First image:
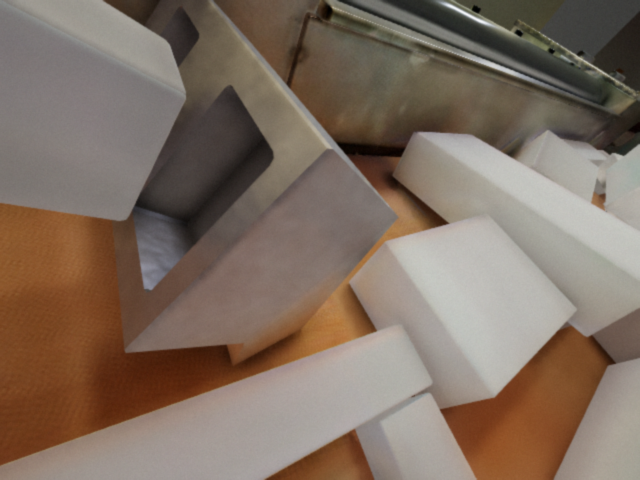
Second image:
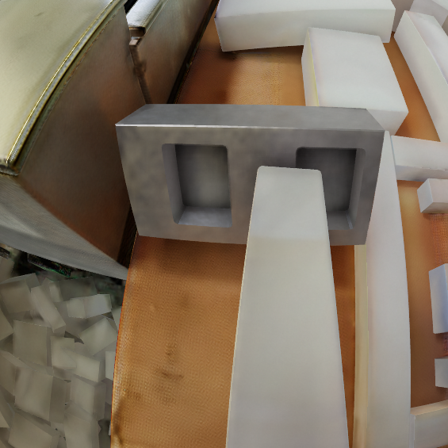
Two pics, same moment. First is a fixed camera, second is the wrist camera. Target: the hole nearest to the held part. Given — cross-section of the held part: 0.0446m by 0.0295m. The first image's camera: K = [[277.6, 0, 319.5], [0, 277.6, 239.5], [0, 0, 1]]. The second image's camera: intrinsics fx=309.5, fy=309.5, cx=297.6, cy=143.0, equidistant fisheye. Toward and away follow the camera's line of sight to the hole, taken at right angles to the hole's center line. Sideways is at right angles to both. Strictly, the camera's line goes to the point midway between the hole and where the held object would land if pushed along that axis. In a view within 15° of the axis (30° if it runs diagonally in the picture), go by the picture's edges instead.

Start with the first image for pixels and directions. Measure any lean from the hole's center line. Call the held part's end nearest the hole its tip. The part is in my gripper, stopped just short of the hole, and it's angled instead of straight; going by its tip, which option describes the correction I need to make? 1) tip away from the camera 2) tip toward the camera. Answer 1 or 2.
1
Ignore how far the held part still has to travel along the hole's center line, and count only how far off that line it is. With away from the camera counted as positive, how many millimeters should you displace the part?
-20 mm
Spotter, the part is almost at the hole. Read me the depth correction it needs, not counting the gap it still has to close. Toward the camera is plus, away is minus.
+20 mm
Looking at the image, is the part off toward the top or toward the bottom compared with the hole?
It's off toward the top of the image.
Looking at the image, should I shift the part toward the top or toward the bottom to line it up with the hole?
Shift it toward the bottom of the image.
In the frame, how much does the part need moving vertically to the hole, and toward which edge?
8 mm, toward the bottom edge
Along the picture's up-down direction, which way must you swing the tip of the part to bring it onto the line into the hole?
Downward
